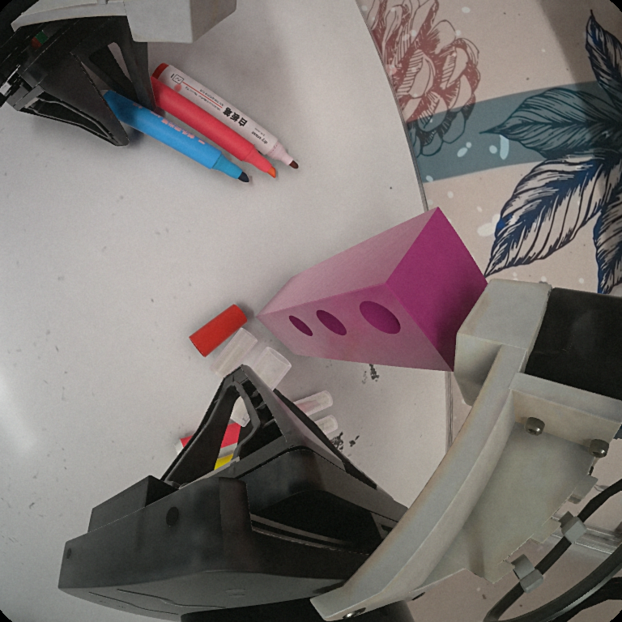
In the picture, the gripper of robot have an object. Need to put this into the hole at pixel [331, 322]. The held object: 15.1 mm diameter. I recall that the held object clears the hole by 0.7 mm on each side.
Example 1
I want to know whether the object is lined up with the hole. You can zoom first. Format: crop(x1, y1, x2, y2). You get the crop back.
crop(210, 290, 380, 460)
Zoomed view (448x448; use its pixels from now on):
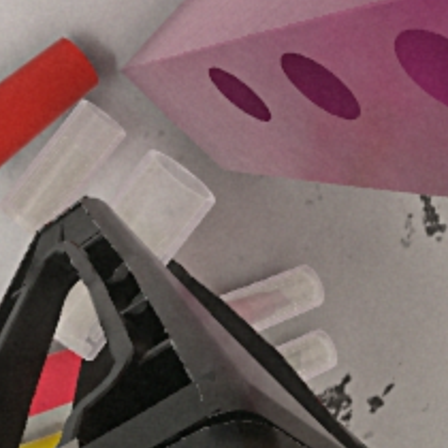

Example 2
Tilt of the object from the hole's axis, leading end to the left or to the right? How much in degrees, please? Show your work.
Leading end at [182, 175]
30 mm back along its center line: [79, 307]
If it were straight, that would be at [75, 304]
The difference has a component of 5.1 px to the right
At about 5.76 px/mm, that's 5.1 / 5.76 = 0.9 mm
Its tail end leans asin(0.9 / 30) = 2° that way, so its leading end points to the left
Final answer: Left, 2°

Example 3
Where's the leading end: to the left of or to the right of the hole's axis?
Left

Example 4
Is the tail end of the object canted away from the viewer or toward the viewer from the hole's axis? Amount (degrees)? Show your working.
If it were straight, the object would be seen about 80° from end-on
It's seen about 79° from end-on
Its tail end leans 80 - 79 = 1° toward the viewer, so its leading end points away from the viewer
Final answer: Toward, 1°

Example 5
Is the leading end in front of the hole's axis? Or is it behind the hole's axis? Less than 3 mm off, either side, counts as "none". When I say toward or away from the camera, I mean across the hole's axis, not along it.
Behind

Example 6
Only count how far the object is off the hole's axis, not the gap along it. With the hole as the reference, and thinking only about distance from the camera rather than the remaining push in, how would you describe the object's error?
Further from the camera than the target

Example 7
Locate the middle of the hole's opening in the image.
[319, 86]

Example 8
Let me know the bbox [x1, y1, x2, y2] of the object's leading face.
[149, 149, 216, 202]

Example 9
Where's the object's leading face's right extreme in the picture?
[215, 201]

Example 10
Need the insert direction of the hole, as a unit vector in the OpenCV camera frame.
[0.60, -0.72, 0.35]

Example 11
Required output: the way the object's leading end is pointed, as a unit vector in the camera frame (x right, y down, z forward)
[0.58, -0.73, 0.36]

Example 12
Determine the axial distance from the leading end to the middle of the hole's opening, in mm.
23.3 mm

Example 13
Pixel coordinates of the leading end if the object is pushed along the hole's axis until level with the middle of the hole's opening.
[260, 81]
